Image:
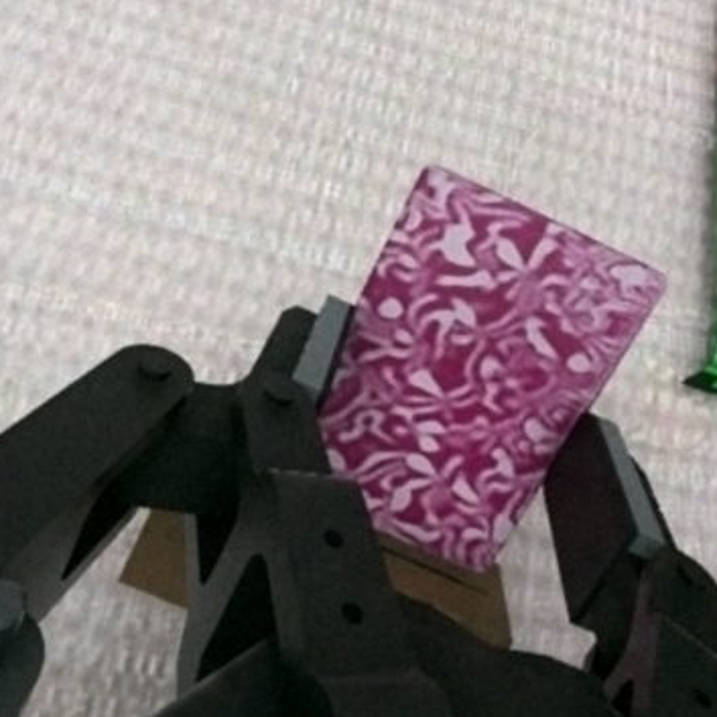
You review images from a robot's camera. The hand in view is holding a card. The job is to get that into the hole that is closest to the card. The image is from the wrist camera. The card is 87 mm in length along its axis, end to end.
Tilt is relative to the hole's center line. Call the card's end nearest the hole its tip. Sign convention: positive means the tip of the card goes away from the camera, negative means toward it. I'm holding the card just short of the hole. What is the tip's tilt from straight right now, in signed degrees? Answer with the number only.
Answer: 5
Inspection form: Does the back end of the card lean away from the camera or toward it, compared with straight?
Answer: The back end leans 5° toward the camera.
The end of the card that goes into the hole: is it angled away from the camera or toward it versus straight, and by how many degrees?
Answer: Away from the camera, 5°
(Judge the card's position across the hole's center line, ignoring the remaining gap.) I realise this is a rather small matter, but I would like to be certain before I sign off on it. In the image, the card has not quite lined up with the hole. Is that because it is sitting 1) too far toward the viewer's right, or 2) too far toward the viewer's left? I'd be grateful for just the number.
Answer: 1
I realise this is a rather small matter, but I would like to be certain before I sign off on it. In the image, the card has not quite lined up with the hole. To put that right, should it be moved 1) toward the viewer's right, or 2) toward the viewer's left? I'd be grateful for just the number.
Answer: 2
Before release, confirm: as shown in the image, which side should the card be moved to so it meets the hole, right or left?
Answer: Left
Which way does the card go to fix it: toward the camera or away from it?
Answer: Toward the camera, 2.5 mm.
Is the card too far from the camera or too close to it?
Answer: Too far from the camera, by 2.5 mm.
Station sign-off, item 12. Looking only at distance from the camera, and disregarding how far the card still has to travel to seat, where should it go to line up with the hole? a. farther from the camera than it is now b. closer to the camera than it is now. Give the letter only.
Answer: b
